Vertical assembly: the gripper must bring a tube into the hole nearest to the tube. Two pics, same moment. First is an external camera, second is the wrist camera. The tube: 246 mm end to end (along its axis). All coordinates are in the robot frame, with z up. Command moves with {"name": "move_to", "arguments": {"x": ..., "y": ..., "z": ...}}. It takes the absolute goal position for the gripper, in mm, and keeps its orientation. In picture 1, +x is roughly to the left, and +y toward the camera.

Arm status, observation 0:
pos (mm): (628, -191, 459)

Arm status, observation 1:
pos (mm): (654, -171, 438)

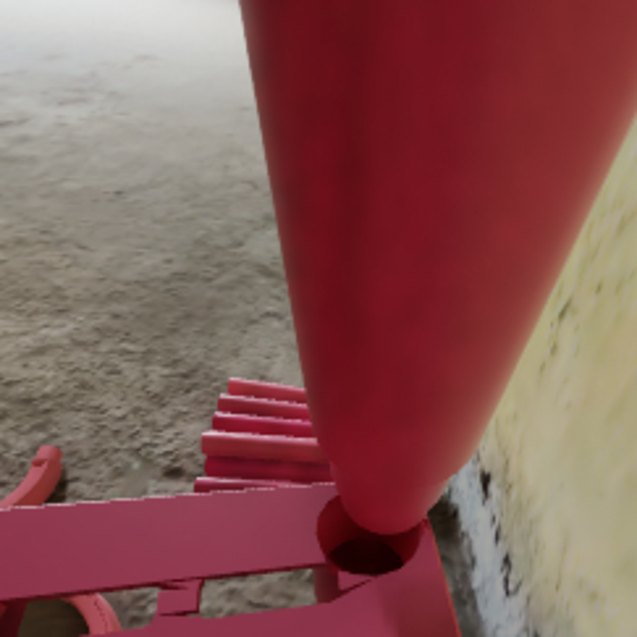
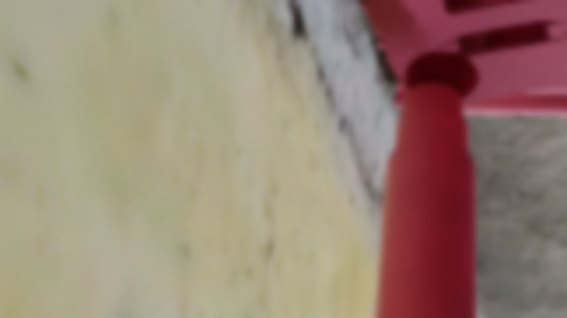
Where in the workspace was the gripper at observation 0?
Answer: (628, -191, 459)

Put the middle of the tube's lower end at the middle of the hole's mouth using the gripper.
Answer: {"name": "move_to", "arguments": {"x": 657, "y": -167, "z": 431}}
